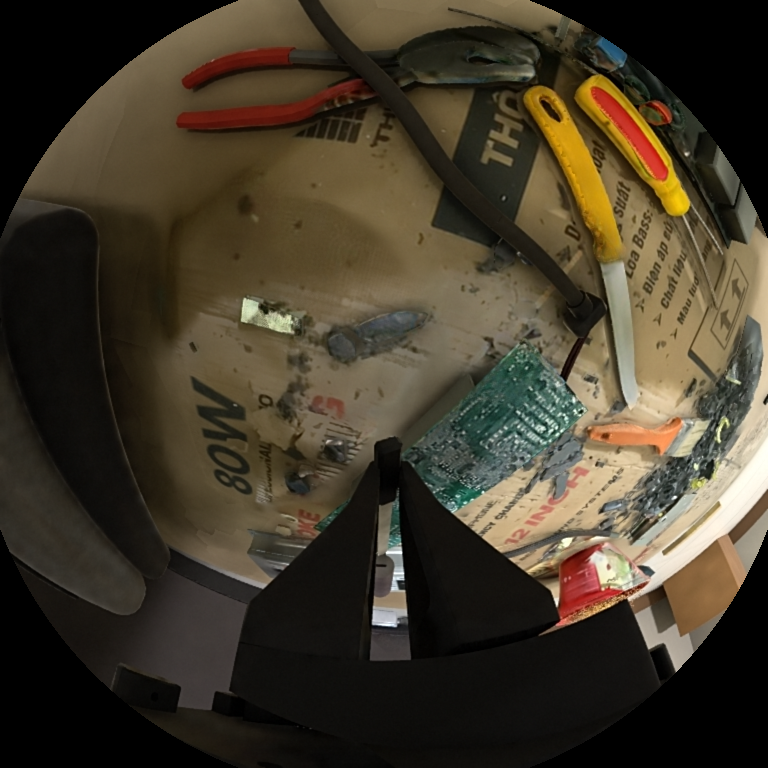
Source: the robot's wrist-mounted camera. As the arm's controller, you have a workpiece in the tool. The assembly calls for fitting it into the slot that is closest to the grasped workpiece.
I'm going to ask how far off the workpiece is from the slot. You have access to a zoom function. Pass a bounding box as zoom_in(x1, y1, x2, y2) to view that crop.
zoom_in(330, 490, 430, 590)
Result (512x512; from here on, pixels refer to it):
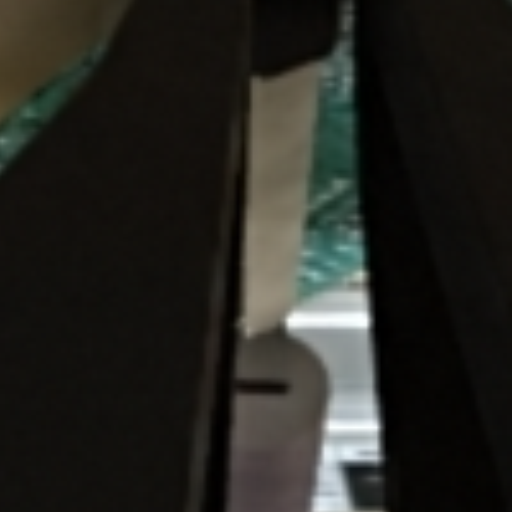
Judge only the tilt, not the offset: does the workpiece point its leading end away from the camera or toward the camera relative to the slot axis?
Away
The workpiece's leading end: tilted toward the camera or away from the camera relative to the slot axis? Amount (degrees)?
Away, 5 degrees
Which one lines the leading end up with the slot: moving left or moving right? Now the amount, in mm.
Left, 1 mm
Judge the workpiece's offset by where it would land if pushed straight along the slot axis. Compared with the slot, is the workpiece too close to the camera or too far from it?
Too far
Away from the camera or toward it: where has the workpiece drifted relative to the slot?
Away from it
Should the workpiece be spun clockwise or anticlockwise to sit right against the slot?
clockwise
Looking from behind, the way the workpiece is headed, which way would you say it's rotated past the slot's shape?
Counterclockwise.
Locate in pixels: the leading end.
(267,328)
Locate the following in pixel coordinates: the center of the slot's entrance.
(260,387)
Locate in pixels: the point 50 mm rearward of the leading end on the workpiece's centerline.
(276,167)
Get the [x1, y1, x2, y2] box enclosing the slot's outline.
[230, 378, 289, 396]
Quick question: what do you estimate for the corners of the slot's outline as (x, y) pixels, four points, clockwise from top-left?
(231,378), (289,382), (288,396), (230,392)
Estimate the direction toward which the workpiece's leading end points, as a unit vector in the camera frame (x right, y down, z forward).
[-0.02, 0.80, 0.60]
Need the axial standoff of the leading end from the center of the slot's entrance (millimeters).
3 mm
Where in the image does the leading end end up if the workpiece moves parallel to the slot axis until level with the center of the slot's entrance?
(266,337)
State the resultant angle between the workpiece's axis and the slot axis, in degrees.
5 degrees
